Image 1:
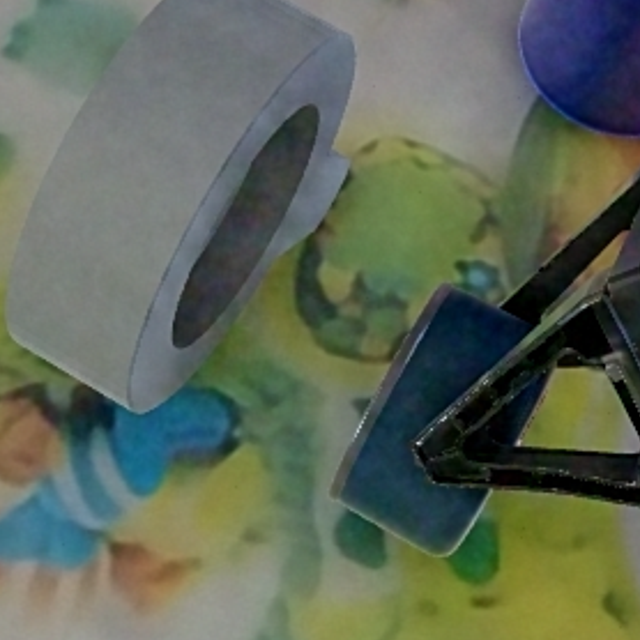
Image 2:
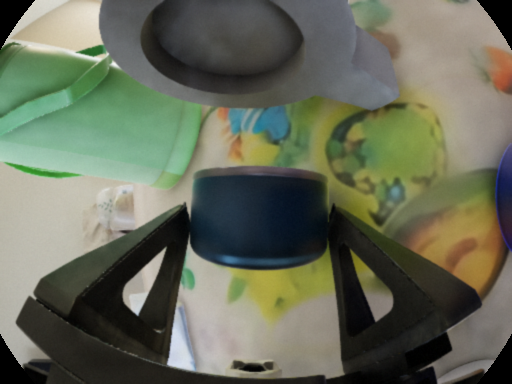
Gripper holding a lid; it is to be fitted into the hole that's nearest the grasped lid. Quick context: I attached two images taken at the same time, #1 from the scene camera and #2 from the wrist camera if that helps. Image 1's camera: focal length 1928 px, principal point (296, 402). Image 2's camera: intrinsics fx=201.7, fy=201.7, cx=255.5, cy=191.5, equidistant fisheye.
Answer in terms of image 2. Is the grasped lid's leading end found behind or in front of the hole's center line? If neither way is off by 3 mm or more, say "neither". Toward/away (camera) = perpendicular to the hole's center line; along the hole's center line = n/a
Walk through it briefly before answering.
Image 2: leading end at (260, 177), hole at (220, 54)
Image 1: leading end at (384, 388), hole at (246, 228)
Let g be the gap along the axis, d the offset away from image 2's camera, and s the offset to the right in image 2
s ≈ 27.3 mm
In image 2 it looks 54.8 mm out along the axis: 0.76 g + 0.64 d - 0.12 s = 54.8
In image 1 it looks 19.9 mm across the axis (down is positive): 0.94 d - 0.33 s = 19.9
Solving: g = 50.5 mm, d = 30.8 mm
Final answer: behind
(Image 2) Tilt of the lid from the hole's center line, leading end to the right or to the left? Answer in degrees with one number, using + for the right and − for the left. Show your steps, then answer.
Leading end at (260, 177)
30 mm back along its center line: (258, 234)
If it were straight, that would be at (255, 234)
The difference has a component of 3.4 px to the right
At about 1.88 px/mm, that's 3.4 / 1.88 = 1.8 mm
Its tail end leans asin(1.8 / 30) = 3° that way, so its leading end points to the left
Final answer: -3
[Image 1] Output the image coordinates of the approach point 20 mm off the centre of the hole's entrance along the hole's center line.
(309, 264)
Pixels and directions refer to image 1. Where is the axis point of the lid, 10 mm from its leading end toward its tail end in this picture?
(415, 404)
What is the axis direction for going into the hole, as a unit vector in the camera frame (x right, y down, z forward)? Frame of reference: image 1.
[-0.85, -0.50, 0.14]
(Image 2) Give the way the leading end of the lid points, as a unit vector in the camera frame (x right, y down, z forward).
[0.03, -1.00, 0.05]
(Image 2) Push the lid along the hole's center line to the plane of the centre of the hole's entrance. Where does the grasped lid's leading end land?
(268, 93)
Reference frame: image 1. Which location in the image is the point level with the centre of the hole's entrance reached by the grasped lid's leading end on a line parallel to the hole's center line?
(235, 300)
